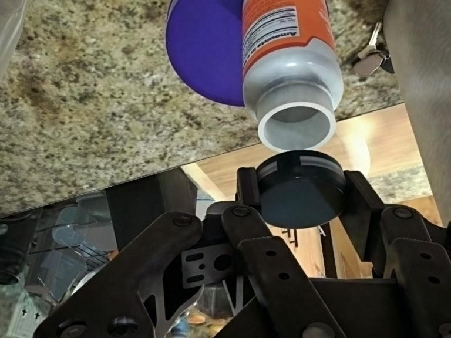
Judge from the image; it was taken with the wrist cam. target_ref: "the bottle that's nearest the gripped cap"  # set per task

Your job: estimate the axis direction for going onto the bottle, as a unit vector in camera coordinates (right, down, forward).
[0.02, -0.80, 0.59]
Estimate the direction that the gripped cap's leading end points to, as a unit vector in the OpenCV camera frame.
[0.01, -0.78, 0.63]
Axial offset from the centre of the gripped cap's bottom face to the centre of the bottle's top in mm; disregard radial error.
28.4 mm
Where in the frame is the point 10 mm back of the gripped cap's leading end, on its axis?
(299, 198)
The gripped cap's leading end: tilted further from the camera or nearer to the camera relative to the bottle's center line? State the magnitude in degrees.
Further, 2 degrees
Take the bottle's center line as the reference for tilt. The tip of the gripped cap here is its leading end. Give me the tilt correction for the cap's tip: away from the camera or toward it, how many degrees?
Toward the camera, 2°
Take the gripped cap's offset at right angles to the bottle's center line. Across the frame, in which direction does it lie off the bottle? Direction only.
left
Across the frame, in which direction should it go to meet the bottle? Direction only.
right
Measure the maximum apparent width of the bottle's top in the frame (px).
79 px
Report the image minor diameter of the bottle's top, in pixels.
51 px
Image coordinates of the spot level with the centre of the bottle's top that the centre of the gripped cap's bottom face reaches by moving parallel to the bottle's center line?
(291, 129)
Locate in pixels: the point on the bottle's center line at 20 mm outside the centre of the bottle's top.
(300, 163)
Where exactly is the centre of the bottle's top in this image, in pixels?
(296, 129)
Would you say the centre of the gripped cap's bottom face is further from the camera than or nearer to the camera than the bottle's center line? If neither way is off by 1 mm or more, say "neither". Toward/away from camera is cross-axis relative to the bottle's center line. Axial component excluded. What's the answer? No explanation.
neither
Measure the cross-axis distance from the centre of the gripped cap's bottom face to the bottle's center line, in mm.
2.2 mm
